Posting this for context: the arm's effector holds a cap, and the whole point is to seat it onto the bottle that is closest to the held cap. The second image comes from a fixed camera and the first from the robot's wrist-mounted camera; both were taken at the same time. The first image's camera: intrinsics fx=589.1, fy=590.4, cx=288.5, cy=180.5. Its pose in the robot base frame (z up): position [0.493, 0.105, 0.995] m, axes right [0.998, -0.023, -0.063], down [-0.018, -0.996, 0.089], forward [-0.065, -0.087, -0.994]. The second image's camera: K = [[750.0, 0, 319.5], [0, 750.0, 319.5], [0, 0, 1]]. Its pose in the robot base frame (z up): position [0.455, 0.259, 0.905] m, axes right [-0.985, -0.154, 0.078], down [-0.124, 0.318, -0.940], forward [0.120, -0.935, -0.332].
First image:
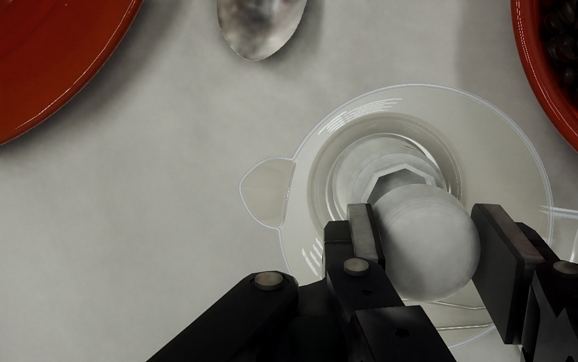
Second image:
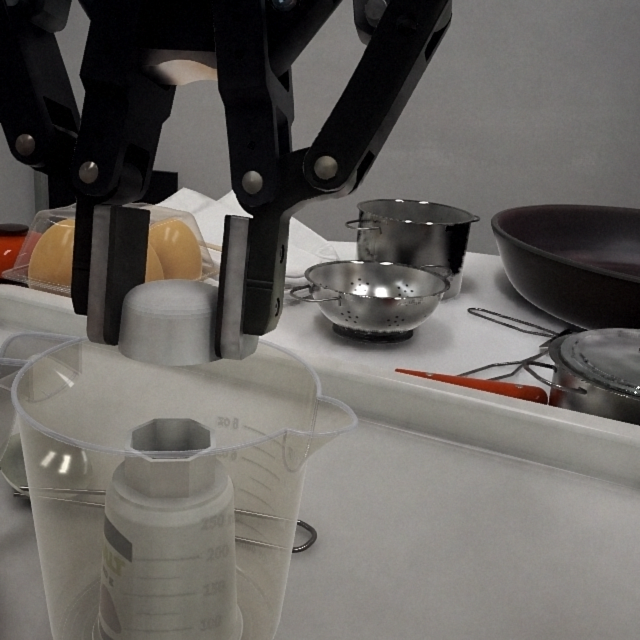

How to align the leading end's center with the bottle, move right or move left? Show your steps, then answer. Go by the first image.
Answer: Leading end at (417, 239), bottle at (402, 203)
Gap along the axis ≈ 25.3 mm
Pushed straight on, it lands at (405, 224)
Its miss has a component of 3.3 px right
Scale that way ≈ 3.06 px/mm
Offset = 3.3 / 3.06 = 1.1 mm
Answer: Left
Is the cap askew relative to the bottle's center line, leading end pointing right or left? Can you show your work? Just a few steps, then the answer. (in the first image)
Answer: Leading end at (417, 239)
10 mm back along its center line: (423, 247)
If it were straight, that would be at (422, 246)
The difference has a component of 1.3 px right
At about 3.73 px/mm, that's 1.3 / 3.73 = 0.3 mm
Its back end leans asin(0.3 / 10) = 2° that way, so its leading end points left
Answer: Left
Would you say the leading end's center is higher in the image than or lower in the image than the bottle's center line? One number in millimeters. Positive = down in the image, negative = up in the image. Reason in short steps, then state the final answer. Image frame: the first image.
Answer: Leading end at (417, 239), bottle at (402, 203)
Gap along the axis ≈ 25.3 mm
Pushed straight on, it lands at (405, 224)
Its miss has a component of 21.1 px down in the image
Scale that way ≈ 3.01 px/mm
Offset = 21.1 / 3.01 = 7.0 mm
Answer: 7.0
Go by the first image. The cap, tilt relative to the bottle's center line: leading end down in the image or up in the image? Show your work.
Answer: Leading end at (417, 239)
10 mm back along its center line: (423, 247)
If it were straight, that would be at (422, 246)
The difference has a component of 1.6 px down in the image
At about 3.65 px/mm, that's 1.6 / 3.65 = 0.4 mm
Its back end leans asin(0.4 / 10) = 2° that way, so its leading end points up in the image
Answer: Up
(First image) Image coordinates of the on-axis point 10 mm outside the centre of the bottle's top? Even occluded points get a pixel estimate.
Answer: (406, 207)
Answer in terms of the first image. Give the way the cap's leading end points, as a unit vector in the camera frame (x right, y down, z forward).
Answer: [0.03, -0.13, 0.99]
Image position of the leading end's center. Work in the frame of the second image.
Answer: (177, 345)
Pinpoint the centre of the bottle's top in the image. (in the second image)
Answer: (171, 438)
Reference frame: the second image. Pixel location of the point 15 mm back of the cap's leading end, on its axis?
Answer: (177, 293)
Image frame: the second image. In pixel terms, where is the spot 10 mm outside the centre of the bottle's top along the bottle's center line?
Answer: (171, 406)
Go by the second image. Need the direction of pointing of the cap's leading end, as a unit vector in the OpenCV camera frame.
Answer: [-0.05, 0.96, 0.29]
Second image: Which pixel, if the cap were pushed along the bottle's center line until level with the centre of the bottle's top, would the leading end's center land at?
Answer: (176, 426)
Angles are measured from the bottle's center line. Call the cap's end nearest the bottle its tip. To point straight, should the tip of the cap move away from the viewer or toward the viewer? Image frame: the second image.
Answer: away
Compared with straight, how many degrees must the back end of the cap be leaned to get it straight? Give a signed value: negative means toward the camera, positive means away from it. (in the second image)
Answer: -3°
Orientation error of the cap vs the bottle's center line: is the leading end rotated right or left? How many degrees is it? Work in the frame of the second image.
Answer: Right, 1°
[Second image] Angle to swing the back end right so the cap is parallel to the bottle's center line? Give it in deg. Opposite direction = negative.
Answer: 1
